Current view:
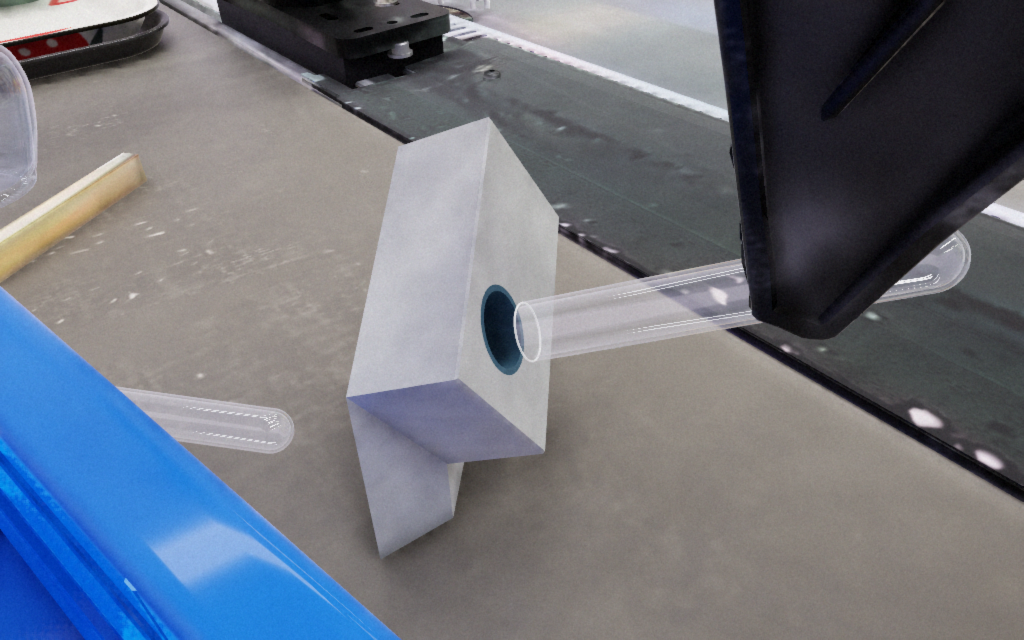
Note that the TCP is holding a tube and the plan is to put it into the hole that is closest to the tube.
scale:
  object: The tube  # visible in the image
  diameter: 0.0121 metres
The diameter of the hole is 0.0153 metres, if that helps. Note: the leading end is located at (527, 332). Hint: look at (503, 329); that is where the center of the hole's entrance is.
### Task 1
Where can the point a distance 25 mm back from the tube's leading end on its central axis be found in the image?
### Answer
(650, 309)
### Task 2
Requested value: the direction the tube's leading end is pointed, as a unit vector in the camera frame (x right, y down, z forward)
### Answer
[-0.89, 0.17, 0.41]
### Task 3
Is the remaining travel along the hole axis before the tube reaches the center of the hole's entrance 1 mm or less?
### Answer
No
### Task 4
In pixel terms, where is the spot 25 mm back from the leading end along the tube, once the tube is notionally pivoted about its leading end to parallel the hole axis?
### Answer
(649, 309)
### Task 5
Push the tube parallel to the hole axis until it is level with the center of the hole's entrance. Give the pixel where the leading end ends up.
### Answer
(514, 334)
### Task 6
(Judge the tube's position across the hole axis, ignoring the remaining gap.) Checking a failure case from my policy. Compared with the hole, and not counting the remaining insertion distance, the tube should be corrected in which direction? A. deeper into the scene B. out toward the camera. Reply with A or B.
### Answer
B
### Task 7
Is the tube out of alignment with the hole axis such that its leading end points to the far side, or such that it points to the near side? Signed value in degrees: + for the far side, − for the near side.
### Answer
-1
